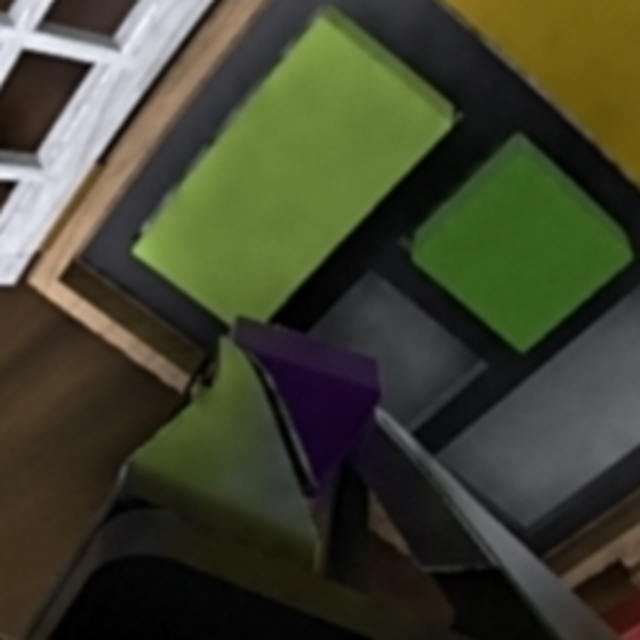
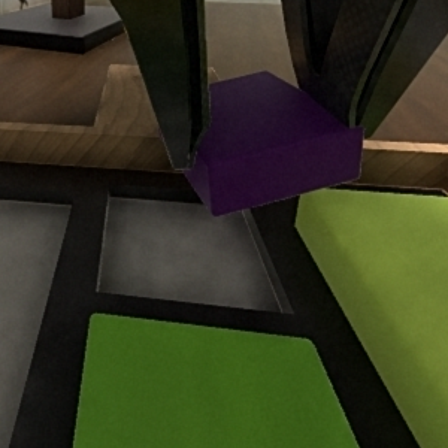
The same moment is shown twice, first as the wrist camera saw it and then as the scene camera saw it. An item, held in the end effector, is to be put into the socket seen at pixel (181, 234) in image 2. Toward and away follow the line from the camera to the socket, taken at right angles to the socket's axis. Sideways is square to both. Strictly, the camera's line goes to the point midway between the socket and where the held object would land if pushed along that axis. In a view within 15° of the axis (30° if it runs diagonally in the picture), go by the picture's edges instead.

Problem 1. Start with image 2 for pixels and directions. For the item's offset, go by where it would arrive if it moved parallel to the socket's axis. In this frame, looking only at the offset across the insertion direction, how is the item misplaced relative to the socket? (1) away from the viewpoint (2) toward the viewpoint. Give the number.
1
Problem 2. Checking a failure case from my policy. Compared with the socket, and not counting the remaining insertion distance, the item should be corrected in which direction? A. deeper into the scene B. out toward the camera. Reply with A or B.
B
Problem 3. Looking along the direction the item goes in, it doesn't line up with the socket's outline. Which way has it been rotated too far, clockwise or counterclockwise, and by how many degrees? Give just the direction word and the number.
counterclockwise 16
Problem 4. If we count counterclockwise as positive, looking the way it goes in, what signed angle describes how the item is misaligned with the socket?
16°
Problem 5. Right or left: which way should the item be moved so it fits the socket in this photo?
left
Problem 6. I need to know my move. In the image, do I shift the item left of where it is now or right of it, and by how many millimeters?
Left of it, 10.3 mm
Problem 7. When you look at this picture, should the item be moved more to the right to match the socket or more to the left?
left
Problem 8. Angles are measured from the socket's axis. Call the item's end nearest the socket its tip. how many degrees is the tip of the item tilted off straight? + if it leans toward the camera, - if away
-8°
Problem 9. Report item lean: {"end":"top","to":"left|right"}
{"end":"top","to":"left"}
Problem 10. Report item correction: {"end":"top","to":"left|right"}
{"end":"top","to":"right"}
